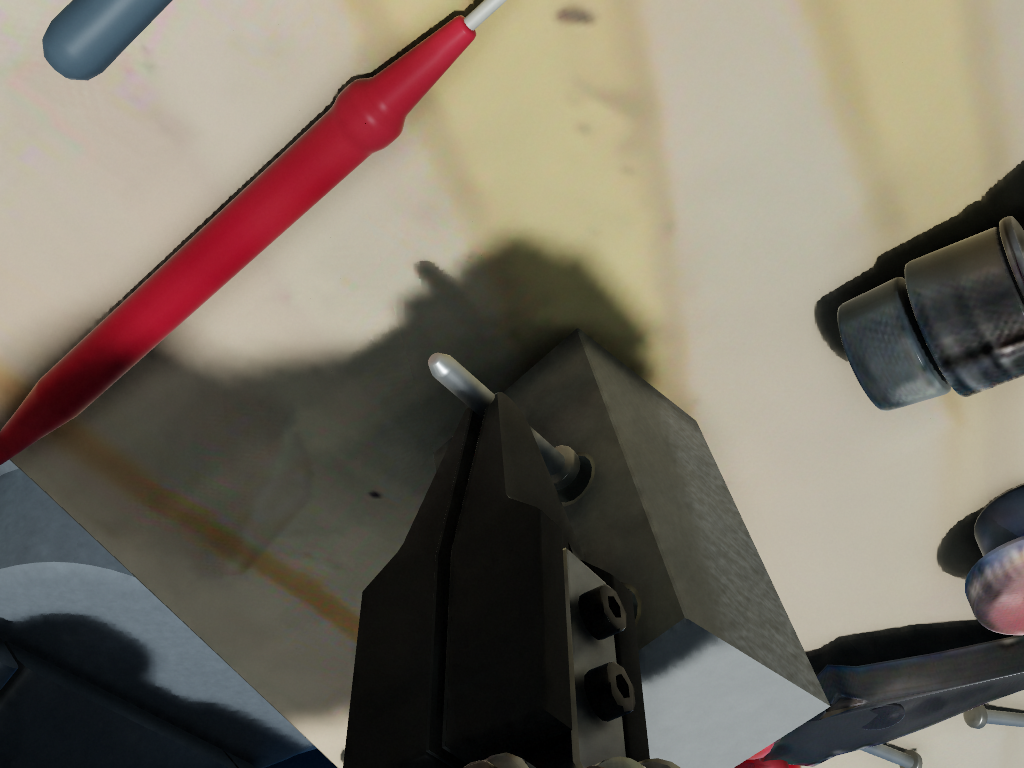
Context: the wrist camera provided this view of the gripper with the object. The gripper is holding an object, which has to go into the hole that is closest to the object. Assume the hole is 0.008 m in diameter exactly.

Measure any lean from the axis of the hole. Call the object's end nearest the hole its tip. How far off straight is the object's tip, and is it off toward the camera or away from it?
4°, away from the camera

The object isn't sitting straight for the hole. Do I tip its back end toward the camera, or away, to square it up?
Away

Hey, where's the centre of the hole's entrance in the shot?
(571, 478)

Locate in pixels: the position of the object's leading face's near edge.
(578, 482)

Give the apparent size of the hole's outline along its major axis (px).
52

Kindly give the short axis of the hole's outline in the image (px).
32

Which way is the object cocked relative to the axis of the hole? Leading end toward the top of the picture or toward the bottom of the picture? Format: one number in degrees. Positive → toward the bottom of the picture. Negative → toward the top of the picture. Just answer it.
6

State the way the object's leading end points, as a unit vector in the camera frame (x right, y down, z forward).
[0.60, 0.54, 0.59]

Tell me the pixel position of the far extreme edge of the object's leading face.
(553, 465)

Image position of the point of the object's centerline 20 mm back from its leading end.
(486, 404)

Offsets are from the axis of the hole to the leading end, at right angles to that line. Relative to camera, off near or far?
Near

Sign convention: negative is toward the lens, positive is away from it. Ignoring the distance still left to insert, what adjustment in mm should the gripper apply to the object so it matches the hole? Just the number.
0.7

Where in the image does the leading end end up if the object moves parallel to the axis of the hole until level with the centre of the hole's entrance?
(574, 479)
